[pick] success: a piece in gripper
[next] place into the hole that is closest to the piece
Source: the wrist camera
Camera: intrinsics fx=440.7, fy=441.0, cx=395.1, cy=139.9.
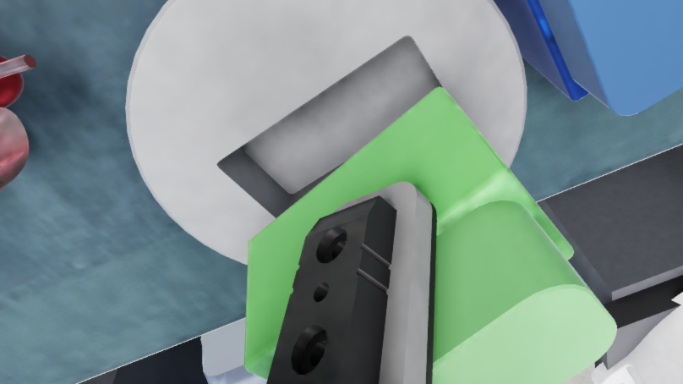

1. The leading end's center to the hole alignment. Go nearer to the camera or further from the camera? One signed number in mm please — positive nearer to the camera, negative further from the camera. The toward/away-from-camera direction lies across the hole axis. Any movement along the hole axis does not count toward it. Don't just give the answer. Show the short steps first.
Leading end at [378, 198], hole at [343, 142]
Gap along the axis ≈ 18.6 mm
Pushed straight in, it lands at [368, 160]
Its miss has a component of 22.1 px further from the camera
Scale that way ≈ 2.76 px/mm
Offset = 22.1 / 2.76 = 8.0 mm
Final answer: +8.0

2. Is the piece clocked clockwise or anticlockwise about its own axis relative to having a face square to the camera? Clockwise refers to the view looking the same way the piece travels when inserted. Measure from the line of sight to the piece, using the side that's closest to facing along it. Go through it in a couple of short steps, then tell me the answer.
Across its leading end, its midline runs from [290, 267] to [472, 124]
Square to the camera, that would run from [263, 240] to [487, 158]
So it's rolled about 23° anticlockwise
Final answer: Anticlockwise

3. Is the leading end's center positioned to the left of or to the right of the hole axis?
Right

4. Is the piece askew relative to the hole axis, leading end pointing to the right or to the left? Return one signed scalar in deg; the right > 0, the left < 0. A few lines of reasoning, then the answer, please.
Leading end at [378, 198]
50 mm back along its center line: [439, 371]
If it were straight, that would be at [422, 377]
The difference has a component of 18.2 px to the right
At about 5.64 px/mm, that's 18.2 / 5.64 = 3.2 mm
Its rear end leans asin(3.2 / 50) = 4° that way, so its leading end points to the left
Final answer: -4

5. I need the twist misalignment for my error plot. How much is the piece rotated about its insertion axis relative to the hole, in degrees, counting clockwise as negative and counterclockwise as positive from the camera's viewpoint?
5°

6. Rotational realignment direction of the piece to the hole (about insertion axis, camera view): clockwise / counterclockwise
clockwise

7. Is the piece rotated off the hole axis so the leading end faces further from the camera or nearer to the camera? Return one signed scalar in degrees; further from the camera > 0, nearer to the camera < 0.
0
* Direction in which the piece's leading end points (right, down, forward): [-0.25, -0.50, 0.83]
